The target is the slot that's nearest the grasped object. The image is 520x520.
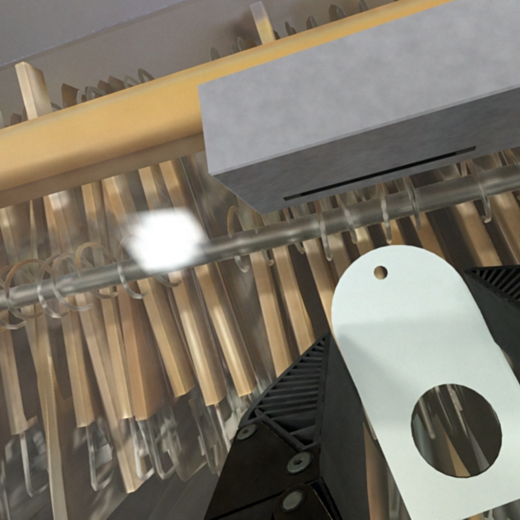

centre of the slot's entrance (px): (376, 174)
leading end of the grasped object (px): (370, 251)
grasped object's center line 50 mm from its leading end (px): (433, 384)
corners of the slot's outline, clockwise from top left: (299, 193), (456, 151), (455, 154), (301, 196)
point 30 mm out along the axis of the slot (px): (399, 263)
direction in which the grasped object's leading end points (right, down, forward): [-0.38, -0.88, 0.30]
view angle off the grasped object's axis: 82 deg
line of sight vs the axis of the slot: 69 deg
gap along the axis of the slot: 19.0 mm
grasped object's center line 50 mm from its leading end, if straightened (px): (405, 393)
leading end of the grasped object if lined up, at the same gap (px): (390, 229)
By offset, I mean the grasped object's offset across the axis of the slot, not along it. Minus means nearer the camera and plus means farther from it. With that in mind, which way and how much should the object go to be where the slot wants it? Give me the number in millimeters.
-26.6 mm
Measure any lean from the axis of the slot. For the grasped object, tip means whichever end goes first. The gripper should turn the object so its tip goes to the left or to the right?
So the tip goes to the right.
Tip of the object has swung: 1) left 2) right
1
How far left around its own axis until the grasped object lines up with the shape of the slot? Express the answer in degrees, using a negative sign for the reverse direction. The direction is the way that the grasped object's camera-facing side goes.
0
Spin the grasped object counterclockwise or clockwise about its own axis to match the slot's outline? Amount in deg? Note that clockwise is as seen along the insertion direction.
0 deg
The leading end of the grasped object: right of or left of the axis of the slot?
left
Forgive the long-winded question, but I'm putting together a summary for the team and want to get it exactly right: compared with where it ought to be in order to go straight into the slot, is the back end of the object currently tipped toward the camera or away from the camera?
Away
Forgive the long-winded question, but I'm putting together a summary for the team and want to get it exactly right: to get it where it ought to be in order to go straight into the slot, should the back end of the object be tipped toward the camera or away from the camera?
Toward
